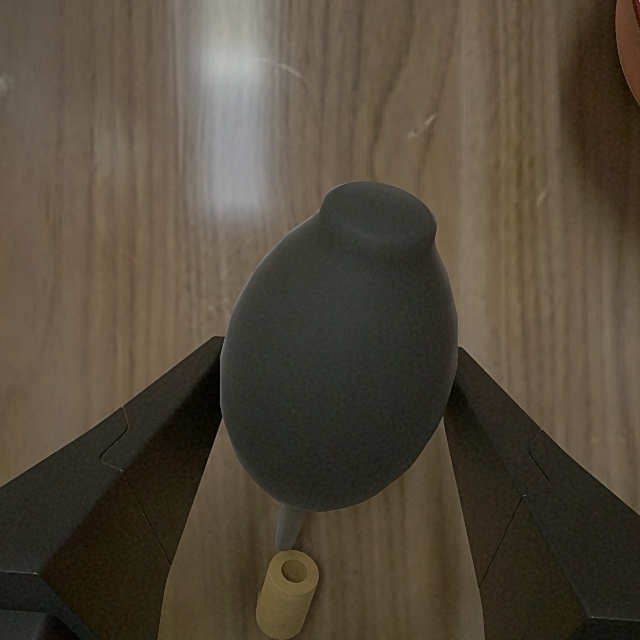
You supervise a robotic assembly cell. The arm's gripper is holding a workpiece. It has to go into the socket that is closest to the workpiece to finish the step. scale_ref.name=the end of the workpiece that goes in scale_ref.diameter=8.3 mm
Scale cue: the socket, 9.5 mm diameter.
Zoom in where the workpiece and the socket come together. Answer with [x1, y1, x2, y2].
[210, 480, 360, 630]
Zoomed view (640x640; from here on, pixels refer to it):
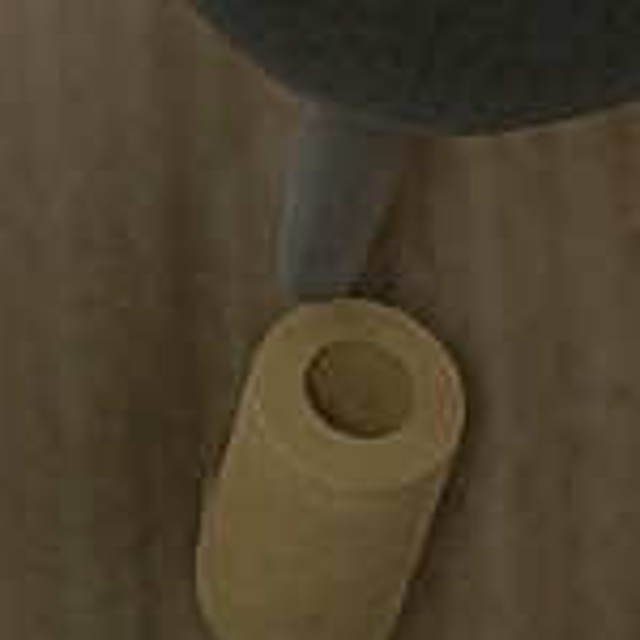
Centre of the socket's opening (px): (359, 388)
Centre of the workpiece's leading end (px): (316, 269)
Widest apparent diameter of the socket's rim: 115 px
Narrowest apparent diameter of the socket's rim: 95 px
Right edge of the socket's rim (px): (414, 407)
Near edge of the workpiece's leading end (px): (303, 307)
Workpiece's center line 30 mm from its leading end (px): (368, 82)
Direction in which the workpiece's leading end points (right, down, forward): [-0.17, 0.73, 0.66]
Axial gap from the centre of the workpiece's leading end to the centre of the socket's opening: 11.7 mm
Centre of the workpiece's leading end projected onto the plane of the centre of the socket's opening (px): (286, 366)
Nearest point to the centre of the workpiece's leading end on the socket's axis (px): (391, 291)

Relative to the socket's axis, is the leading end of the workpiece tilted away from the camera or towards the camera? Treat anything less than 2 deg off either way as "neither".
Away

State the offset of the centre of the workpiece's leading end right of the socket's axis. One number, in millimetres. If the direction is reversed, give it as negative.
-6.3

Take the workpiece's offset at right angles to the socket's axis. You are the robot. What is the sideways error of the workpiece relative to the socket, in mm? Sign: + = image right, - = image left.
-6.3 mm

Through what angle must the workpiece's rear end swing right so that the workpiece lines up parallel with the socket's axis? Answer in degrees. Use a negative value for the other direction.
0.2
